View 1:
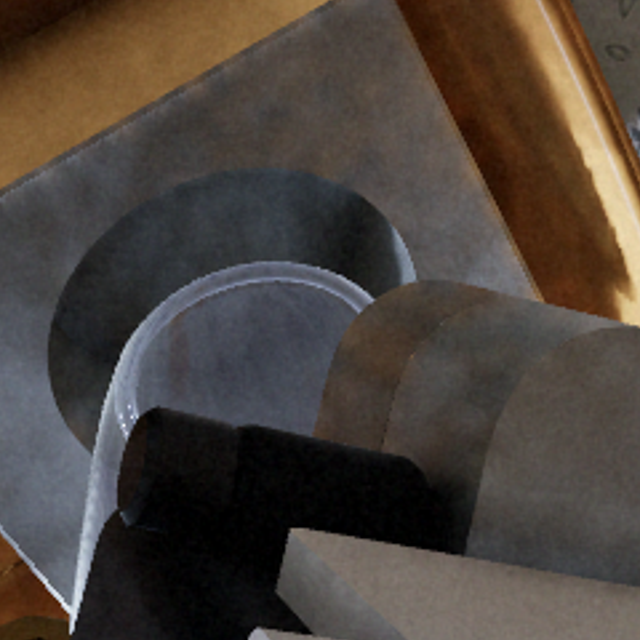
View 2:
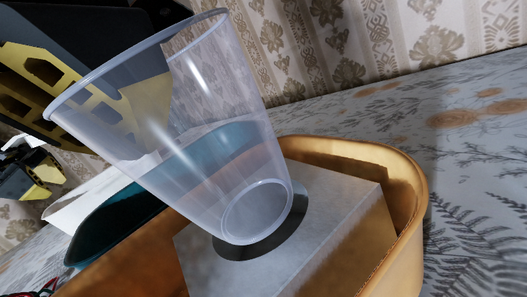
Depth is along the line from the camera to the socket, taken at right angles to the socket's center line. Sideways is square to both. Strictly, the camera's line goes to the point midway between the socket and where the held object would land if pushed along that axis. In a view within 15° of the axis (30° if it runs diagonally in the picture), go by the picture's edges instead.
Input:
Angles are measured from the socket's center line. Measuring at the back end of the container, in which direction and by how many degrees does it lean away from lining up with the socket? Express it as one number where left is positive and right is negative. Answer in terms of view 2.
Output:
+4°
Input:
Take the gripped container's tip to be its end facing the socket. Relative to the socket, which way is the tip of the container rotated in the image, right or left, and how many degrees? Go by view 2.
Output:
Right, 4 degrees
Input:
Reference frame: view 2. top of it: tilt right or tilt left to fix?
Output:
right
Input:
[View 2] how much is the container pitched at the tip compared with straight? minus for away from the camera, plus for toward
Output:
-3°
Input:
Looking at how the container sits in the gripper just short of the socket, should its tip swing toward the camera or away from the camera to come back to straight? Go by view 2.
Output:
Its tip should swing 3° toward the camera.
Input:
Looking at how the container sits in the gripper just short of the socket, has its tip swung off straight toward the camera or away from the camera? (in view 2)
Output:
Its tip has swung 3° away from the camera.
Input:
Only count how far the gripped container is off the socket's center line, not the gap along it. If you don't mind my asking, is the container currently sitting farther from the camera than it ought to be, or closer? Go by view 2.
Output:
closer
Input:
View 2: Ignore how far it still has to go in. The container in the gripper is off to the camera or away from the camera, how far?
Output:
To the camera, 5 mm.
